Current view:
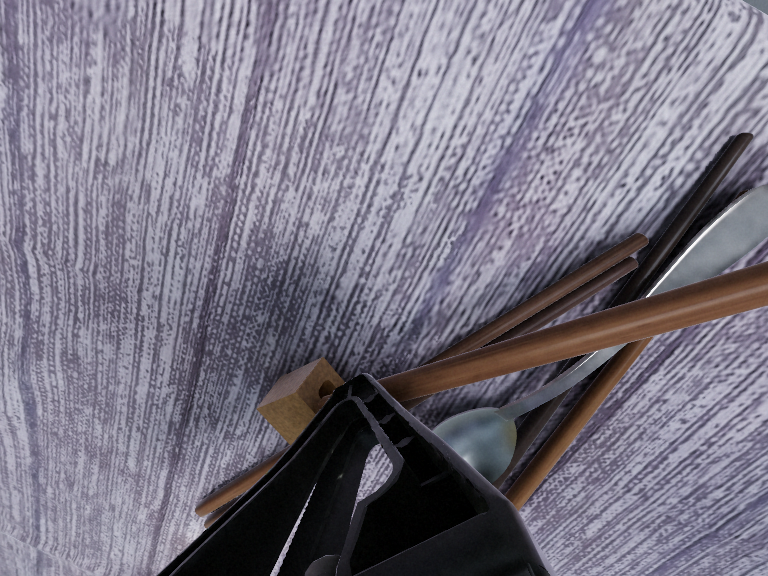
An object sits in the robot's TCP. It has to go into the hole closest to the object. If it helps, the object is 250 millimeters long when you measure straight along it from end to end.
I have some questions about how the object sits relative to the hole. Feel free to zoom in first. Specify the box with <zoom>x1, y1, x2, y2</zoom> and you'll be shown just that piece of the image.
<zoom>250, 370, 370, 490</zoom>
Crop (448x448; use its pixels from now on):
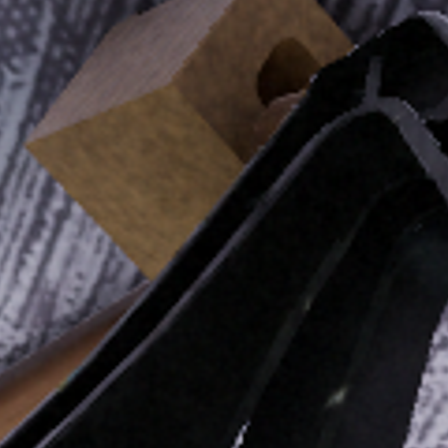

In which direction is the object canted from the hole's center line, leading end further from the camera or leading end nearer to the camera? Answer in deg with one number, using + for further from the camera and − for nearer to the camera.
-7.0

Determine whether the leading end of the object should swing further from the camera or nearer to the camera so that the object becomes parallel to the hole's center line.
Further

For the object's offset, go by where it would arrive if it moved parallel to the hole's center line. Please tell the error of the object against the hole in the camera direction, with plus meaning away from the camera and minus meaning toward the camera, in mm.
-7 mm
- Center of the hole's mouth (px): (293, 85)
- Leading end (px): (276, 145)
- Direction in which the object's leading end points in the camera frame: [-0.82, 0.38, 0.42]
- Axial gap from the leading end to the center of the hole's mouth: 3 mm
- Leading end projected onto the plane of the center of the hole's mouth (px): (253, 153)
